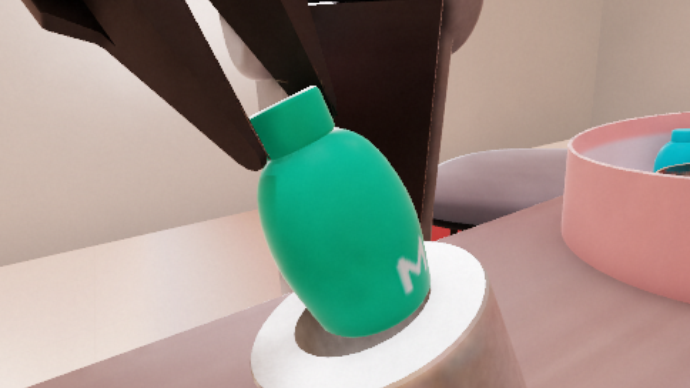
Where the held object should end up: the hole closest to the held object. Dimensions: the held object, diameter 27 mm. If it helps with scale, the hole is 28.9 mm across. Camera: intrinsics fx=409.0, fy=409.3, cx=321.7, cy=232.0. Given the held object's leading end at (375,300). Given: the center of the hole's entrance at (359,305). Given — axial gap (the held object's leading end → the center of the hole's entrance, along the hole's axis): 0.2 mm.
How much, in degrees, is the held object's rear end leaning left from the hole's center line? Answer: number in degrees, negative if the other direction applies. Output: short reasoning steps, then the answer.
Leading end at (375,300)
30 mm back along its center line: (309,161)
If it were straight, that would be at (310,160)
The difference has a component of 1.9 px left
At about 5.78 px/mm, that's 1.9 / 5.78 = 0.3 mm
Its rear end leans asin(0.3 / 30) = 1° that way, so its leading end points right
So: +1
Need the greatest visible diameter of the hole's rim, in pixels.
147 px
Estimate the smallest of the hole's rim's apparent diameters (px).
74 px
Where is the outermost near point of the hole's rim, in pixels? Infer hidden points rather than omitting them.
(377,345)
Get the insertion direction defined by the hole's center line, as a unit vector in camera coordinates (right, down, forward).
[0.41, 0.86, 0.31]
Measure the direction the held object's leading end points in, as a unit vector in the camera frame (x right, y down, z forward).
[0.42, 0.85, 0.32]
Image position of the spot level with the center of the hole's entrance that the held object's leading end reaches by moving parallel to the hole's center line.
(375,300)
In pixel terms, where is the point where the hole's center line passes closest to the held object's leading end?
(359,304)
